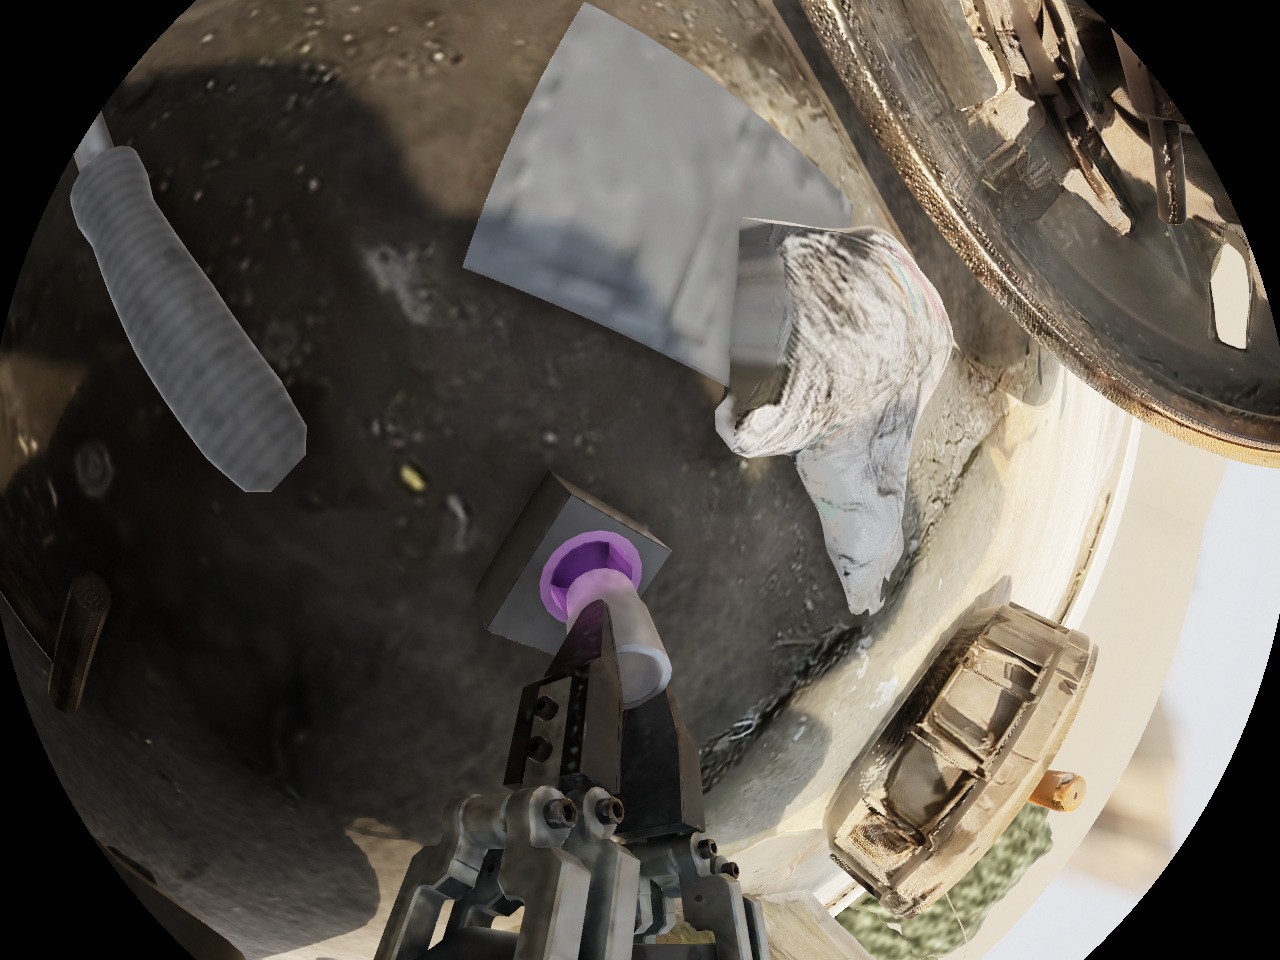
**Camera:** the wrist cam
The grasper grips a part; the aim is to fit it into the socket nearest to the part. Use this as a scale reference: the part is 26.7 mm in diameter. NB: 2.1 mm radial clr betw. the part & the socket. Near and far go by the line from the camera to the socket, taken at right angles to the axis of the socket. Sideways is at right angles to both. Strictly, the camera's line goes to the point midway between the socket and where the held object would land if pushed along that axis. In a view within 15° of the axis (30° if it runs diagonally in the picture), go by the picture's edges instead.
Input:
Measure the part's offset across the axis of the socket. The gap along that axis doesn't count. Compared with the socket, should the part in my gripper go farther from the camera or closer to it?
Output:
It should go closer to the camera.
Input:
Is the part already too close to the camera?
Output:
No
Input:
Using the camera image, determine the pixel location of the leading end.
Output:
(600, 597)
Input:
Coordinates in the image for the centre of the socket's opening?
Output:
(592, 580)
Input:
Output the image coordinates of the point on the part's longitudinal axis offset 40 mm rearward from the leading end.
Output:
(624, 679)
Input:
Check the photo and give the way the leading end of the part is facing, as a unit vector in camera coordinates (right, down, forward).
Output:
[-0.24, -0.36, 0.90]
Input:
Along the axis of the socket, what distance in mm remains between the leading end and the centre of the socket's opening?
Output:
6.9 mm
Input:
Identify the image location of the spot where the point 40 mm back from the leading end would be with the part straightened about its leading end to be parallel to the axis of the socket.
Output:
(653, 666)
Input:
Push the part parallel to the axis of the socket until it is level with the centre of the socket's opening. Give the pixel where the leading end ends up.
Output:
(593, 587)
